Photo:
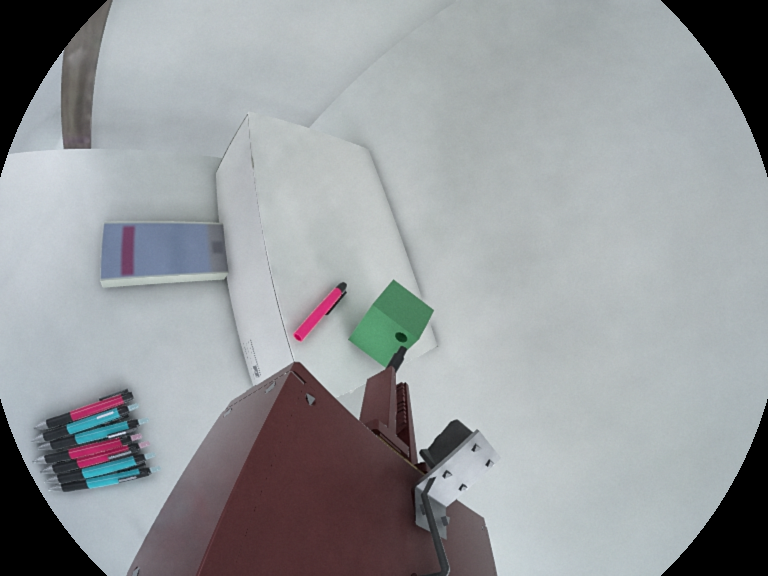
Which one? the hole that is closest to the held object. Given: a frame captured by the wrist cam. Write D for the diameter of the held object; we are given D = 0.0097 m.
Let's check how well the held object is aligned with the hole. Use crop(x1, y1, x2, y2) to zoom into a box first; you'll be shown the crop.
crop(360, 290, 460, 390)
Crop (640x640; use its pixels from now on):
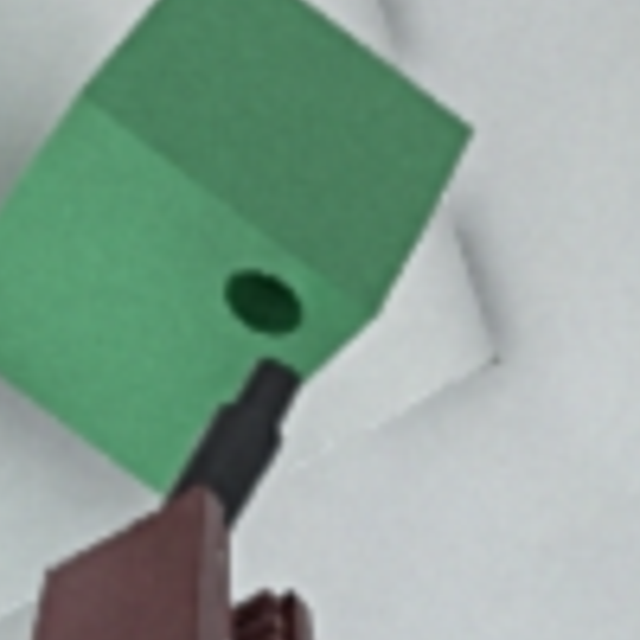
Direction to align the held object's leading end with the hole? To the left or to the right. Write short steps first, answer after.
Leading end at (278, 375), hole at (263, 303)
Gap along the axis ≈ 9.2 mm
Pushed straight in, it lands at (305, 329)
Its miss has a component of 49.3 px to the right
Scale that way ≈ 7.65 px/mm
Offset = 49.3 / 7.65 = 6.4 mm
Final answer: Left
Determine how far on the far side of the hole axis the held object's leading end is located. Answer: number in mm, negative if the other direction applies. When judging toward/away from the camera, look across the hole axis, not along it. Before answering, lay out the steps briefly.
Leading end at (278, 375), hole at (263, 303)
Gap along the axis ≈ 9.2 mm
Pushed straight in, it lands at (305, 329)
Its miss has a component of 1.2 px further from the camera
Scale that way ≈ 5.15 px/mm
Offset = 1.2 / 5.15 = 0.2 mm
Final answer: 0.2
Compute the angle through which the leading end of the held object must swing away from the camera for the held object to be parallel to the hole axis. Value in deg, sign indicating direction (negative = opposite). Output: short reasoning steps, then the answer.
Leading end at (278, 375)
10 mm back along its center line: (245, 434)
If it were straight, that would be at (247, 429)
The difference has a component of 6.6 px further from the camera
At about 5.01 px/mm, that's 6.6 / 5.01 = 1.3 mm
Its back end leans asin(1.3 / 10) = 7° that way, so its leading end points nearer to the camera
Final answer: 7
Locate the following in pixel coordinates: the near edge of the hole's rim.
(278, 277)
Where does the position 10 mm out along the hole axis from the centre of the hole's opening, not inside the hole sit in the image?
(233, 353)
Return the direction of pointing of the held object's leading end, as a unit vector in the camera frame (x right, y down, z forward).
[0.46, -0.60, 0.66]
